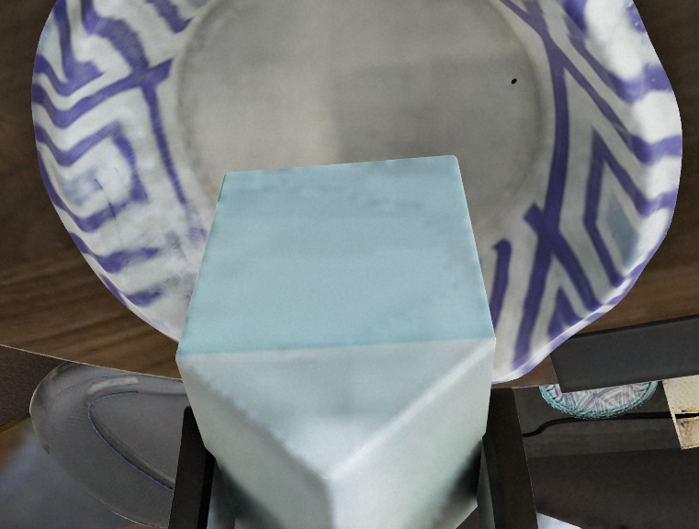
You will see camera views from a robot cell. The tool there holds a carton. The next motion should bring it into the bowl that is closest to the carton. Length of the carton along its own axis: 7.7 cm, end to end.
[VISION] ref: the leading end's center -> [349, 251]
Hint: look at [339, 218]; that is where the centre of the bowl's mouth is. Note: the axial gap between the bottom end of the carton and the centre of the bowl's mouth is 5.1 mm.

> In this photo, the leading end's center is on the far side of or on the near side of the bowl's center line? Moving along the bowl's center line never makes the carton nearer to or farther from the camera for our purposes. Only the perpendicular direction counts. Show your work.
Leading end at [349, 251], bowl at [339, 218]
Gap along the axis ≈ 5.1 mm
Pushed straight in, it lands at [352, 238]
Its miss has a component of 17.6 px to the far side
Scale that way ≈ 3.24 px/mm
Offset = 17.6 / 3.24 = 5.4 mm
So: far side
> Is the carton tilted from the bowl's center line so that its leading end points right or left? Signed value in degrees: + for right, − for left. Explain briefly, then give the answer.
Leading end at [349, 251]
50 mm back along its center line: [347, 425]
If it were straight, that would be at [318, 425]
The difference has a component of 28.5 px right
At about 5.44 px/mm, that's 28.5 / 5.44 = 5.2 mm
Its tail end leans asin(5.2 / 50) = 6° that way, so its leading end points left
So: -6
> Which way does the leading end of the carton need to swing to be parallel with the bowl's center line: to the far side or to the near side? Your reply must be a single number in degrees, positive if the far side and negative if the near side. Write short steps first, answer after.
Leading end at [349, 251]
50 mm back along its center line: [347, 425]
If it were straight, that would be at [318, 425]
The difference has a component of 3.7 px to the near side
At about 3.23 px/mm, that's 3.7 / 3.23 = 1.1 mm
Its tail end leans asin(1.1 / 50) = 1° that way, so its leading end points to the far side
So: -1
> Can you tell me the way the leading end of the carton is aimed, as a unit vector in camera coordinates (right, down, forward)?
[0.01, -0.65, 0.76]
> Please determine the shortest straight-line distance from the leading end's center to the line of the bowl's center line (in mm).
6.7 mm
